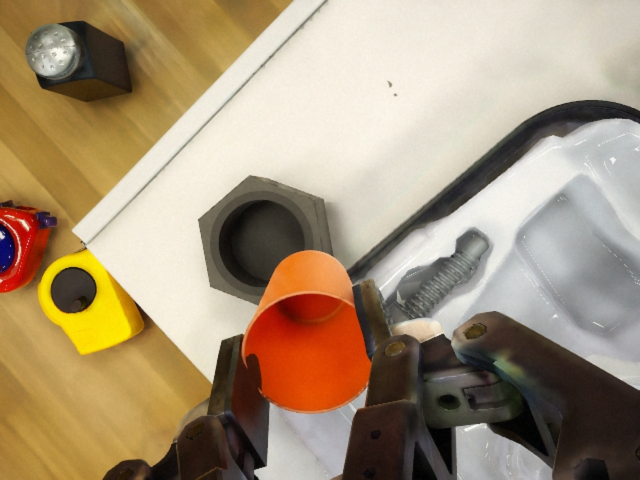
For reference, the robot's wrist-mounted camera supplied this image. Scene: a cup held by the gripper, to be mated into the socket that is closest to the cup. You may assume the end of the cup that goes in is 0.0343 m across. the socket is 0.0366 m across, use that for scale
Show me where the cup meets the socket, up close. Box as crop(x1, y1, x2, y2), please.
crop(190, 130, 480, 420)
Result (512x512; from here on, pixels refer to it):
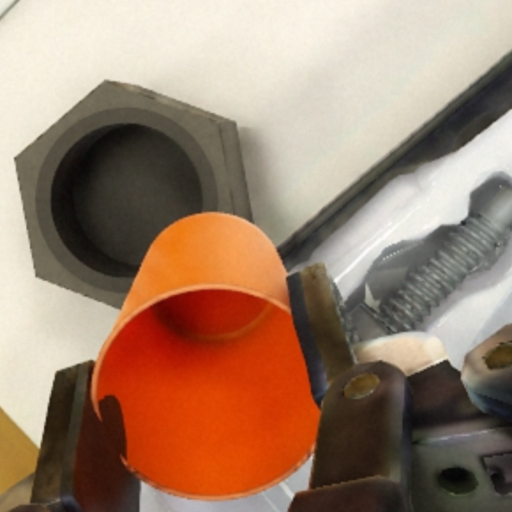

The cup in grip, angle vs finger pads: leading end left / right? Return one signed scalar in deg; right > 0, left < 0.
-1

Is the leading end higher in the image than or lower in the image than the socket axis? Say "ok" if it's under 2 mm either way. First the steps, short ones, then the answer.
Leading end at (212, 277), socket at (125, 200)
Gap along the axis ≈ 23.7 mm
Pushed straight in, it lands at (223, 262)
Its miss has a component of 60.3 px down in the image
Scale that way ≈ 4.23 px/mm
Offset = 60.3 / 4.23 = 14.3 mm
Answer: lower

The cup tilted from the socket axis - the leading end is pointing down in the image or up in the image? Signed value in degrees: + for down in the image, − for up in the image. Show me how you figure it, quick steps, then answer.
Leading end at (212, 277)
50 mm back along its center line: (211, 393)
If it were straight, that would be at (176, 321)
The difference has a component of 73.7 px down in the image
At about 5.9 px/mm, that's 73.7 / 5.9 = 12.5 mm
Its rear end leans asin(12.5 / 50) = 14° that way, so its leading end points up in the image
Answer: -14
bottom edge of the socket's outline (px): (126, 278)
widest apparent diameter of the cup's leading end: 141 px
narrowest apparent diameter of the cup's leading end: 130 px
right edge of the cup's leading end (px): (282, 275)
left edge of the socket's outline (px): (49, 200)
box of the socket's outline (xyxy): [50, 123, 201, 277]
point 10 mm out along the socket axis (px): (117, 204)
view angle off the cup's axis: 23°
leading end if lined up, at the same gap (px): (104, 209)
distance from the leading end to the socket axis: 27.3 mm
